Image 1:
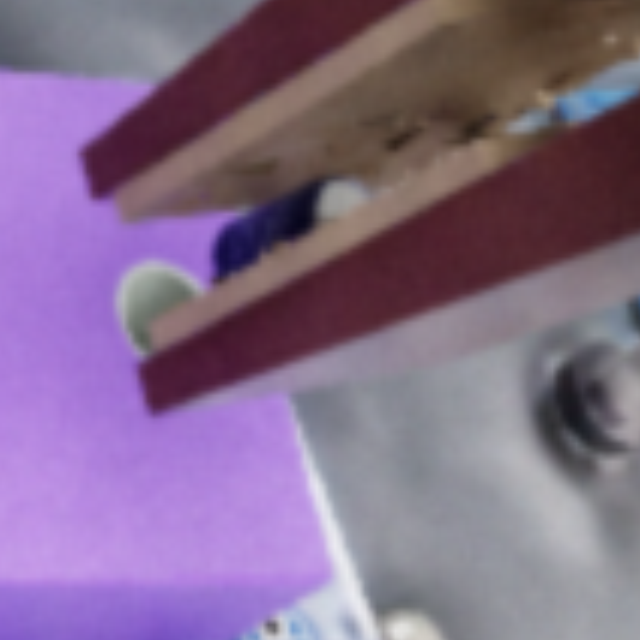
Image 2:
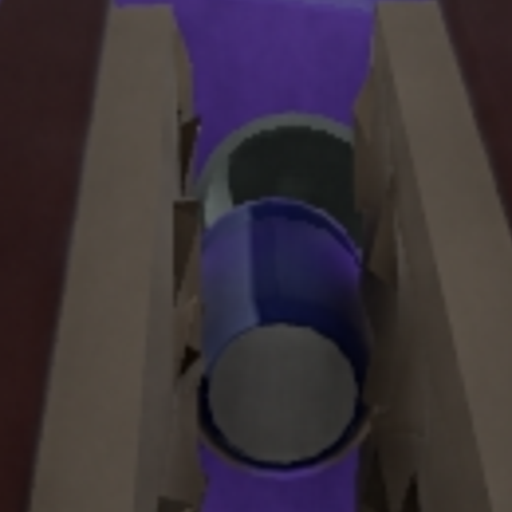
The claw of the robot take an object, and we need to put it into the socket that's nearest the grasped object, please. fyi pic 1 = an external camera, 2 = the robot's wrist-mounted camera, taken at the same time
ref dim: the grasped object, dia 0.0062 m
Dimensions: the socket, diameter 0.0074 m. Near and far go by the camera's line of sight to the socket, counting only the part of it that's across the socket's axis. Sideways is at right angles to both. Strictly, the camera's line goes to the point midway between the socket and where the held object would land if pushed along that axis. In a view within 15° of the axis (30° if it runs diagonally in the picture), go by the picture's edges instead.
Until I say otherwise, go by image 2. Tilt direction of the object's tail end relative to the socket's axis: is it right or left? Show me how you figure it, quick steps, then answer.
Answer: Leading end at [274, 275]
10 mm back along its center line: [281, 382]
If it were straight, that would be at [238, 363]
The difference has a component of 48.1 px right
At about 31.76 px/mm, that's 48.1 / 31.76 = 1.5 mm
Its tail end leans asin(1.5 / 10) = 9° that way, so its leading end points left
Final answer: right
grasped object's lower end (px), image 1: [246, 266]
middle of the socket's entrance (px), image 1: [170, 320]
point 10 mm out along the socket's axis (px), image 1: [257, 256]
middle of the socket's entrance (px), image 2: [296, 215]
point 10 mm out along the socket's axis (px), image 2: [266, 285]
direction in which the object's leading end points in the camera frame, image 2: [0.01, -0.25, 0.97]
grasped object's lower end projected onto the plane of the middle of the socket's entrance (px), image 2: [299, 216]
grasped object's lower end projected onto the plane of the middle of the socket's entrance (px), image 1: [170, 321]
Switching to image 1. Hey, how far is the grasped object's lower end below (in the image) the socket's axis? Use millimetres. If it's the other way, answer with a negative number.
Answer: 0.1
